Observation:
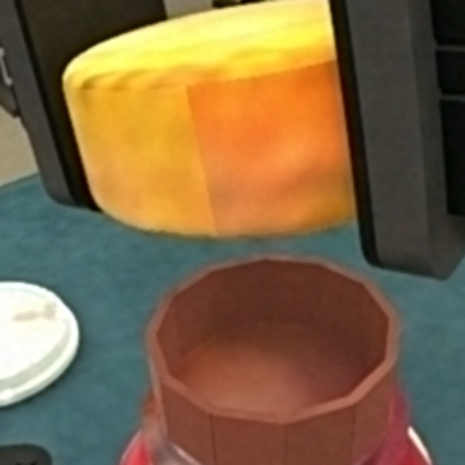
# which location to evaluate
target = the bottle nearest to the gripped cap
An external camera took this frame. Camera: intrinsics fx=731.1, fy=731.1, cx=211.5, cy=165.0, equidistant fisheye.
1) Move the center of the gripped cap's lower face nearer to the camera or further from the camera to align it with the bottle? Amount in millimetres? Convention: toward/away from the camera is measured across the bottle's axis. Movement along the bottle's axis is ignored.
nearer, 0.4 mm

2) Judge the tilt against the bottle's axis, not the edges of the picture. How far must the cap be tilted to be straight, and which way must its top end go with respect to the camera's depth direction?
6 degrees, top end toward the camera

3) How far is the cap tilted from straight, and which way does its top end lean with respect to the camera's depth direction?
6 degrees, top end away from the camera

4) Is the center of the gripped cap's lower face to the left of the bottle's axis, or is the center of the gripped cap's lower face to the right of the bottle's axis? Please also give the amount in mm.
0.0 mm

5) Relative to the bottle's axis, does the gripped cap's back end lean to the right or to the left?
left

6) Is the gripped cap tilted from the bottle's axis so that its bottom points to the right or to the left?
right
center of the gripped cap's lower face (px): (266, 168)
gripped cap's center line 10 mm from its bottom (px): (251, 83)
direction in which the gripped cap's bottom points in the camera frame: [0.19, 0.92, 0.36]
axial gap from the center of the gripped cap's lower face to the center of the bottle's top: 23.1 mm
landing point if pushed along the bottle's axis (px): (273, 324)
